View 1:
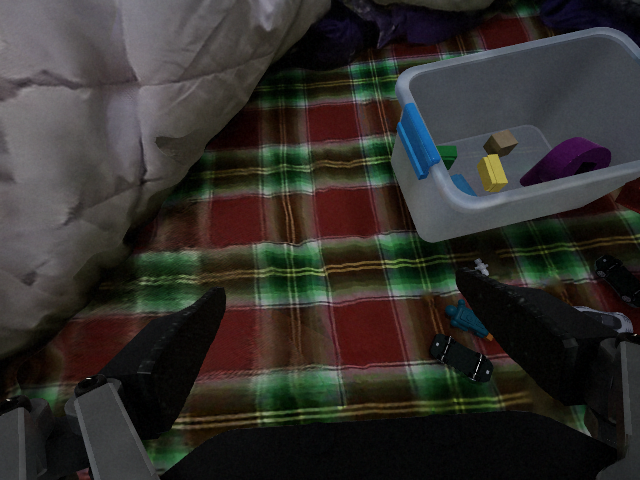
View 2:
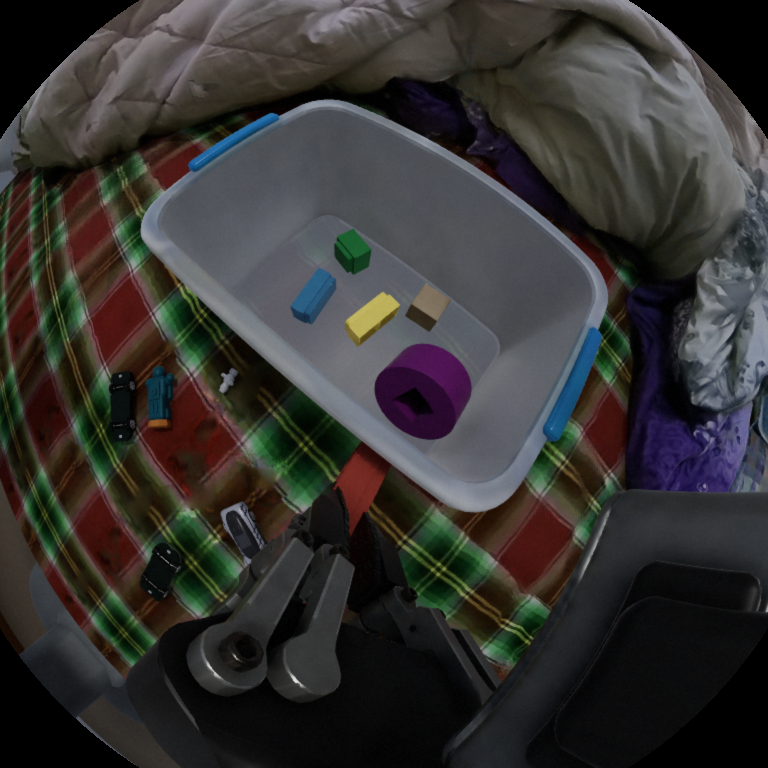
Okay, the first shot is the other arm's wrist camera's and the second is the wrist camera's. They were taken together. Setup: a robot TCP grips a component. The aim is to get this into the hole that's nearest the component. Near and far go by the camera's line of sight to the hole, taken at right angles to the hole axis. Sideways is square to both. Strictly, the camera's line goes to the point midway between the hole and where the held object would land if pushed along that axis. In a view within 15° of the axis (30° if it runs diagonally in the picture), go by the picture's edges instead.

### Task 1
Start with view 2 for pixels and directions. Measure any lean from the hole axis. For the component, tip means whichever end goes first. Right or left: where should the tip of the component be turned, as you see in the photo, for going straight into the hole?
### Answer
right
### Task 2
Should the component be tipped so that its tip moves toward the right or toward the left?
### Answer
Its tip should move toward the right.
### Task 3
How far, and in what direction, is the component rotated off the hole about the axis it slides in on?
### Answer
17 degrees counterclockwise
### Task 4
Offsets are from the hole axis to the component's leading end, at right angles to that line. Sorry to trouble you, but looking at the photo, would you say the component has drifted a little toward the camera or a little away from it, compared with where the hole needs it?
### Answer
toward
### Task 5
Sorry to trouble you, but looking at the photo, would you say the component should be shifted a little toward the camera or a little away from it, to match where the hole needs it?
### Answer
away
